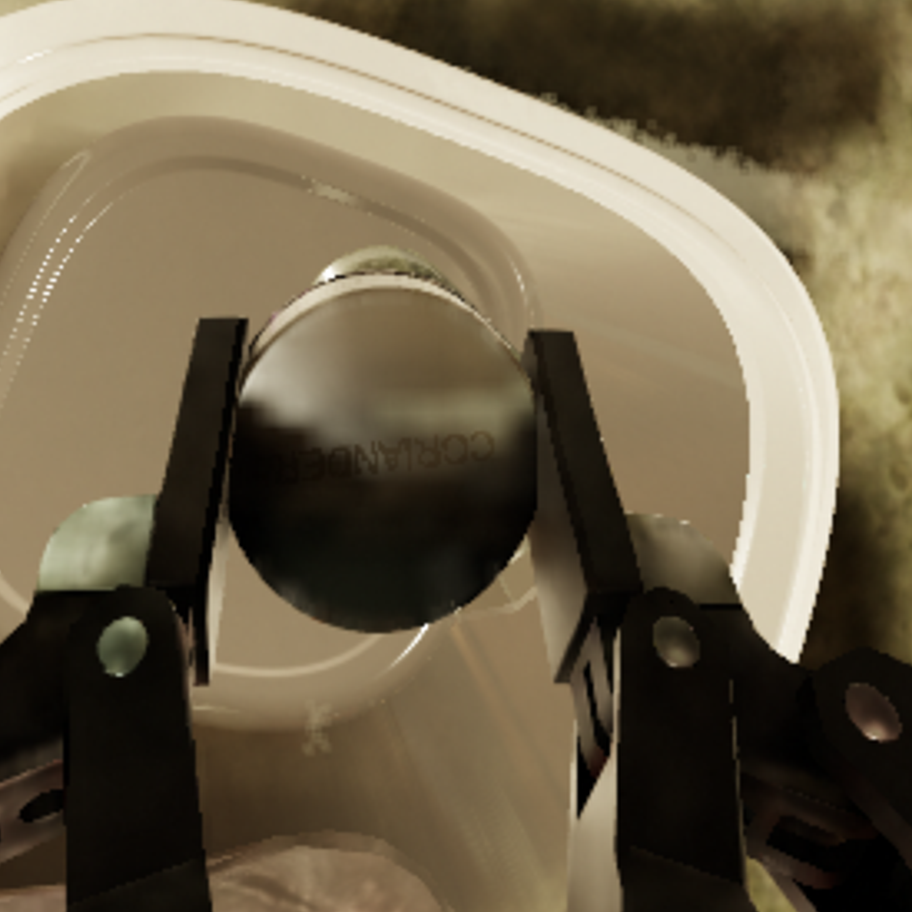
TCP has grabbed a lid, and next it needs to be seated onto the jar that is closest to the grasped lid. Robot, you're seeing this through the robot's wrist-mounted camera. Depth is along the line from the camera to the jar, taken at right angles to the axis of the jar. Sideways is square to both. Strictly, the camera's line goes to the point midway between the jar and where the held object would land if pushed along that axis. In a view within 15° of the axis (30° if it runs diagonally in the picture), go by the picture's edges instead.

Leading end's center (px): (376, 424)
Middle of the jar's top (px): (483, 503)
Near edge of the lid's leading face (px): (306, 288)
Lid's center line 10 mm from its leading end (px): (381, 445)
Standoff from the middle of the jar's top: 7.6 mm
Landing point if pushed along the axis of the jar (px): (366, 402)
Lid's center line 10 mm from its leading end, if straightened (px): (391, 457)
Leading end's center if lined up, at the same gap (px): (499, 530)
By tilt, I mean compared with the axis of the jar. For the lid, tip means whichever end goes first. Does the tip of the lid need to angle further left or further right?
Further left
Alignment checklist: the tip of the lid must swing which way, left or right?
left
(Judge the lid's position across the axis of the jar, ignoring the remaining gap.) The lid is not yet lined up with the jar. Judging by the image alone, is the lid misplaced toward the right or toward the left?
Toward the left
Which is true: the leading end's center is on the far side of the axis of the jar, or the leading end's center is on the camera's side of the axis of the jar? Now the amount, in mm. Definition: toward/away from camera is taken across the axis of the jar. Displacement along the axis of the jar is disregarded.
25.0 mm to the camera's side
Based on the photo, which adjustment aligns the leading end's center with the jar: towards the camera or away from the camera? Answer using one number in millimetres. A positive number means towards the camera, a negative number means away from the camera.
-25.0
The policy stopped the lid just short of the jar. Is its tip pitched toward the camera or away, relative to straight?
Its tip is pitched away from the camera.
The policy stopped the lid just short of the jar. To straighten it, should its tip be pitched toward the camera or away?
Its tip should be pitched toward the camera.
